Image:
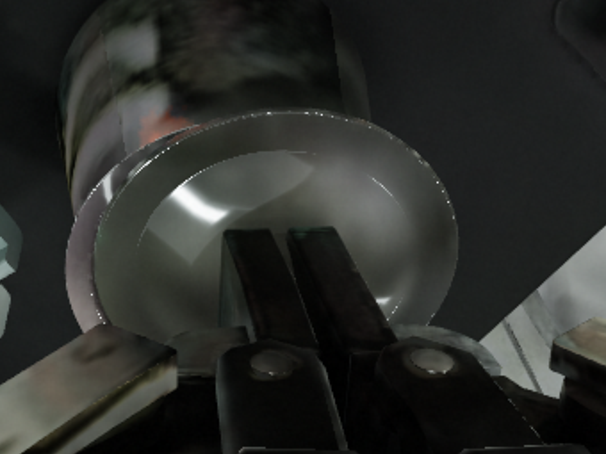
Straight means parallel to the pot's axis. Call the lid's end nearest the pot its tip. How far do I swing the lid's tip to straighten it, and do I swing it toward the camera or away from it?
5°, away from the camera

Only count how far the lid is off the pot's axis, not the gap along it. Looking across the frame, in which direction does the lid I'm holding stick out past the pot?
To the right.

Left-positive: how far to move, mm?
6 mm

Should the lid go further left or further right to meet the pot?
left

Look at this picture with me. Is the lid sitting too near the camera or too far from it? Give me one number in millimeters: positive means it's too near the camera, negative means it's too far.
+4 mm

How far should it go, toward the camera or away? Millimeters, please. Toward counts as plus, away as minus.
-4 mm
